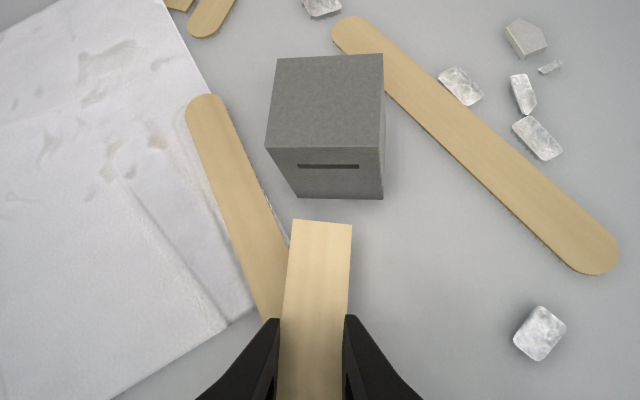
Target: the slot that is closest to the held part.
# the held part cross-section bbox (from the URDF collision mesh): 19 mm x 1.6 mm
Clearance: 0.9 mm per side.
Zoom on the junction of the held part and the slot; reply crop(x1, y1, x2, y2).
crop(140, 40, 500, 400)
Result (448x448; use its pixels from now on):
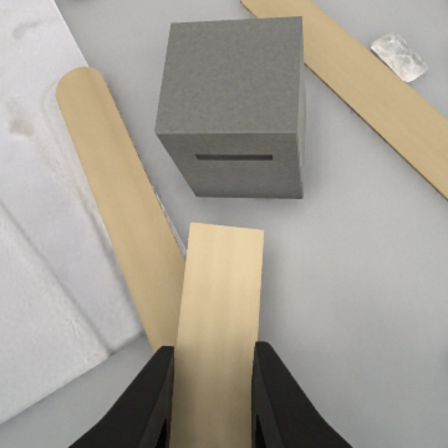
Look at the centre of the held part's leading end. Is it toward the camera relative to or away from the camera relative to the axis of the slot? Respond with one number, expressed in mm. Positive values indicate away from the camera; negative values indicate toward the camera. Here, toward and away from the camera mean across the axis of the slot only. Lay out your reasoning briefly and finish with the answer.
Leading end at [227, 227], slot at [234, 157]
Gap along the axis ≈ 18.9 mm
Pushed straight in, it lands at [233, 160]
Its miss has a component of 2.7 px away from the camera
Scale that way ≈ 1.56 px/mm
Offset = 2.7 / 1.56 = 1.7 mm
Answer: 1.7
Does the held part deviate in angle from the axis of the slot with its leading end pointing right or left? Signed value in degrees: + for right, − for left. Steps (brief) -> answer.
Leading end at [227, 227]
30 mm back along its center line: [216, 348]
If it were straight, that would be at [216, 348]
The difference has a component of 0.4 px right
At about 4.23 px/mm, that's 0.4 / 4.23 = 0.1 mm
Its rear end leans asin(0.1 / 30) = 0° that way
Answer: 0
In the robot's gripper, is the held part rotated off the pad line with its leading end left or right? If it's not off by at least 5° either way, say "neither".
neither
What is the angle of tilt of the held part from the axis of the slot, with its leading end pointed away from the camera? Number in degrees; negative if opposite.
0
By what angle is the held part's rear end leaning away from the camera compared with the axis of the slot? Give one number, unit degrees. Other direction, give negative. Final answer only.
0
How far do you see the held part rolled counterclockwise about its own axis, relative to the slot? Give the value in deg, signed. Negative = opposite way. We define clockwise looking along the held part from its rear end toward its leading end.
-15
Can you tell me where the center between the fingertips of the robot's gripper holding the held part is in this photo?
[213, 365]
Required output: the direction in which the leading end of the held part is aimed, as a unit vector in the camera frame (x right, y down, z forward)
[0.08, -0.94, 0.34]
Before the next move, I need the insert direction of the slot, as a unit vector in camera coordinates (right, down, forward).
[0.09, -0.94, 0.34]
